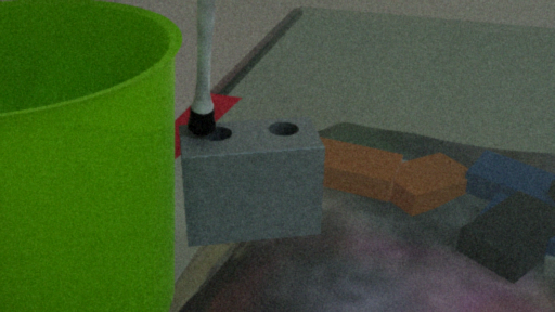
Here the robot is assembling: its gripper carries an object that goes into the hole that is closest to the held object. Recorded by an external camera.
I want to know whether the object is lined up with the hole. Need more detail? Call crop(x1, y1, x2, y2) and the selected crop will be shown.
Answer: crop(120, 30, 260, 170)
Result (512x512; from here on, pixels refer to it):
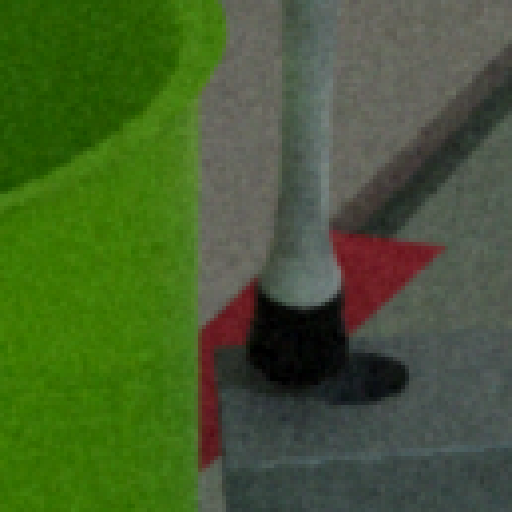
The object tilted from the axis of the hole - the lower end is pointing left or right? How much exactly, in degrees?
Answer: 4° left
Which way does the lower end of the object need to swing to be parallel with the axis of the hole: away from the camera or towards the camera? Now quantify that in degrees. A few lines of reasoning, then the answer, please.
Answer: If it were straight, the object would be seen about 63° from end-on
It's seen about 49° from end-on
Its back end leans 63 - 49 = 14° towards the camera, so its lower end points away from the camera
Answer: 14° towards
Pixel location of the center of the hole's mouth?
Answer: x=352, y=378
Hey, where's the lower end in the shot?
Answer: x=297, y=355
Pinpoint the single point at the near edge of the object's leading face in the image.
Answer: x=297, y=390
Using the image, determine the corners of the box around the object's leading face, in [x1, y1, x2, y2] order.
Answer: [245, 322, 349, 389]
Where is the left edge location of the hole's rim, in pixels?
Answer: x=294, y=380
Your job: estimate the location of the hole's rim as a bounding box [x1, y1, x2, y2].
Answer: [295, 352, 409, 404]
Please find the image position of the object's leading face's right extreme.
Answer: x=350, y=356
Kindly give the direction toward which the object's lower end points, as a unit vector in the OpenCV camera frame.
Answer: [-0.11, 0.73, 0.68]
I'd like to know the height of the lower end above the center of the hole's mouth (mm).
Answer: 3.0
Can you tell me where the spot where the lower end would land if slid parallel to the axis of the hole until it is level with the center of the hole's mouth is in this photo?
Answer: x=298, y=375
